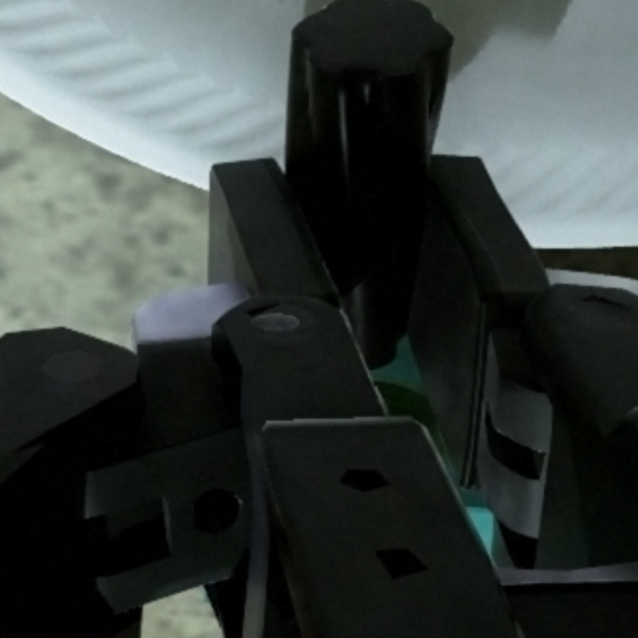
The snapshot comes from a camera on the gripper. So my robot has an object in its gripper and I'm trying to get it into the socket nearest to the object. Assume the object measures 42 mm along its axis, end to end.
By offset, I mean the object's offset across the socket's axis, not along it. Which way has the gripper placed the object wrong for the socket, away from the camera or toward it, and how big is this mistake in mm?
Toward the camera, 11.6 mm.
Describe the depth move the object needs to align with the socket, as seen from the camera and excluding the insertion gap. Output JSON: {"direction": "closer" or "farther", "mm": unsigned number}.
{"direction": "farther", "mm": 11.6}
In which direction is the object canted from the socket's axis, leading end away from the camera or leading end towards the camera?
towards
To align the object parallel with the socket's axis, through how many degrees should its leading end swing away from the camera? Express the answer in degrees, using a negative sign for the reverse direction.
5
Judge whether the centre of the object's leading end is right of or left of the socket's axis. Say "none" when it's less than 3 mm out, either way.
left
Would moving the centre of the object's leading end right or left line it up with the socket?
right
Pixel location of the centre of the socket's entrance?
(385,426)
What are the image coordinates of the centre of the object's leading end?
(337,337)
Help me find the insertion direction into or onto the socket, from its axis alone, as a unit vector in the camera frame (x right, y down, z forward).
[0.06, 0.74, 0.67]
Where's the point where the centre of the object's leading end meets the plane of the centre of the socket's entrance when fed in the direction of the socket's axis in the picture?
(324,484)
